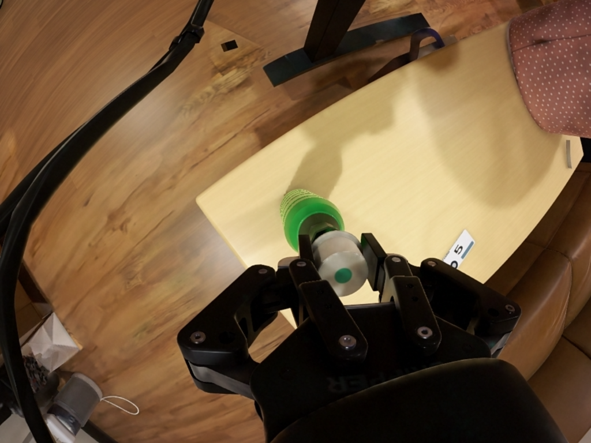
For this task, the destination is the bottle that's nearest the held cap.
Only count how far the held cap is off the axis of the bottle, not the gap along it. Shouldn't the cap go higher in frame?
No
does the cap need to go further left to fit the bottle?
no
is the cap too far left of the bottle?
yes
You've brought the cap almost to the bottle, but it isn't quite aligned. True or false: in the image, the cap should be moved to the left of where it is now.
False
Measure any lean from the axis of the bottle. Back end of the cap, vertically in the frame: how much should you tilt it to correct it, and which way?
9°, up
